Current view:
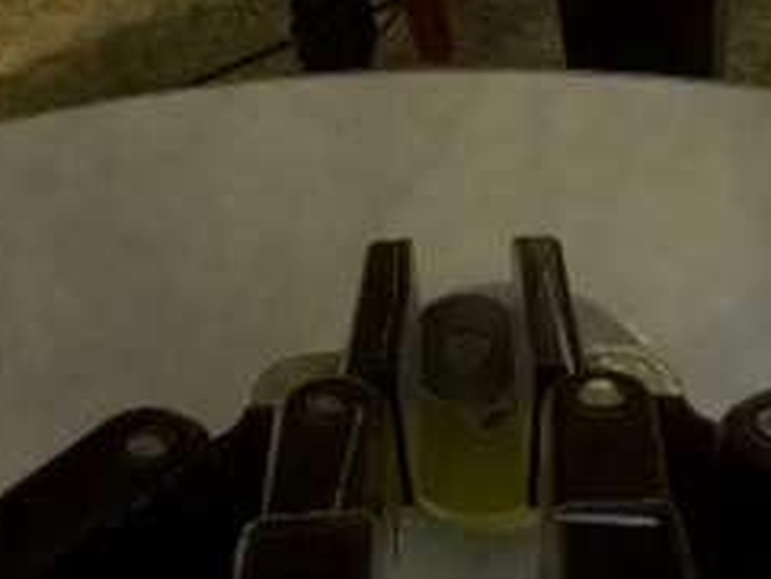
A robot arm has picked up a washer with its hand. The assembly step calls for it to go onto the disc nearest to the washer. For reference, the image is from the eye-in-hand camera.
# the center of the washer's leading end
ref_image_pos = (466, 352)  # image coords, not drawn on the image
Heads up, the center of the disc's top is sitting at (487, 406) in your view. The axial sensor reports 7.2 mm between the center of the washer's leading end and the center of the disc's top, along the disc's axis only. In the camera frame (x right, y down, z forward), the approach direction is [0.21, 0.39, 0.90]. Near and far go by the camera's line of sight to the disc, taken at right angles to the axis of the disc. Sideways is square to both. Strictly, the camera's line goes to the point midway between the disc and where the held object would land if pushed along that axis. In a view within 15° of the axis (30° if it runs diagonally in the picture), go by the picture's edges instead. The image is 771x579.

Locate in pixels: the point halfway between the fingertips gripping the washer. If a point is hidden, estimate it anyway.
(465, 291)

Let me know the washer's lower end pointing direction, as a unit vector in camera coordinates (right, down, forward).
[0.02, 0.34, 0.94]

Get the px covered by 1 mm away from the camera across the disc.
5.6

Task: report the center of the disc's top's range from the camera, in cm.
15.9 cm

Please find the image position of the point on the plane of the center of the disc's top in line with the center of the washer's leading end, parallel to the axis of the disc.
(475, 371)

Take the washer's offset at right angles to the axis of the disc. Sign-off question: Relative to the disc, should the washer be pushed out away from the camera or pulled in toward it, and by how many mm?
In toward the camera, 7 mm

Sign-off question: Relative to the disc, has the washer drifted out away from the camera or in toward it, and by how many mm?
Out away from the camera, 7 mm

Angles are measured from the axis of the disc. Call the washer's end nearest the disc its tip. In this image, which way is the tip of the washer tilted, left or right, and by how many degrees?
Left, 9 degrees

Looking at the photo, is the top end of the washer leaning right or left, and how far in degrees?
Right, 9°

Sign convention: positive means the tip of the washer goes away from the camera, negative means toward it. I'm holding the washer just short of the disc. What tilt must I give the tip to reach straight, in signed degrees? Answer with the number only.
-8

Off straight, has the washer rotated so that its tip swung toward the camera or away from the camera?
Away from the camera
